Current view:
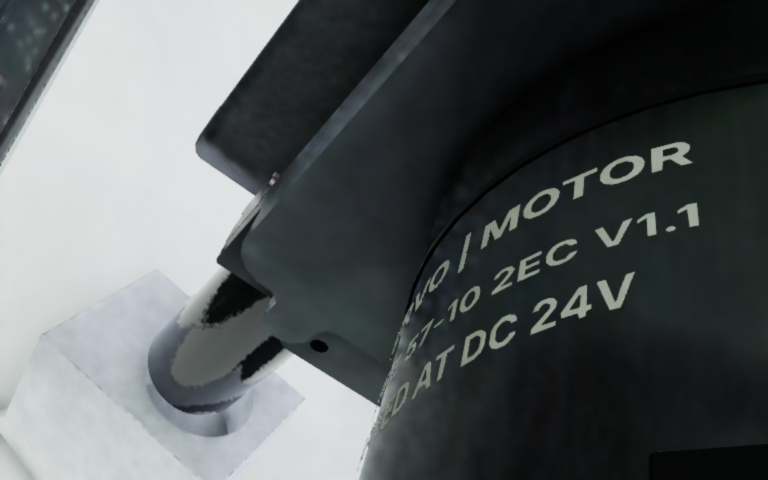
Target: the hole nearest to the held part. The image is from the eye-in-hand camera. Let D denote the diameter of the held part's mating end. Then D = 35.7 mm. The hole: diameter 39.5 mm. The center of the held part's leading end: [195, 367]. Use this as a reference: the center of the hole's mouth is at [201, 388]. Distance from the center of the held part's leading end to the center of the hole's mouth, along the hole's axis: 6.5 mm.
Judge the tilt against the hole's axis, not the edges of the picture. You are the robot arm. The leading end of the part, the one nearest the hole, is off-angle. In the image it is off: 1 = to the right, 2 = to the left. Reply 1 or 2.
2
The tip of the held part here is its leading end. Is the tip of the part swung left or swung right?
It's swung left.
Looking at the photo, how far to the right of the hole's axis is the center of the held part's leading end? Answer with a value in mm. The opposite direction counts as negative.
-5.4
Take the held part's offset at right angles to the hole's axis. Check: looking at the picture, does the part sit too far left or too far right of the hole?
Too far left
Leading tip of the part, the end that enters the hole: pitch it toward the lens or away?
Toward the lens
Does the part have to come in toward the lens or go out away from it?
in
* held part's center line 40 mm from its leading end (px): [247, 320]
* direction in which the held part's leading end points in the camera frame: [-0.56, 0.48, 0.68]
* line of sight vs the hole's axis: 43°
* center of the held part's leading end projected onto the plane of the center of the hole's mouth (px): [188, 379]
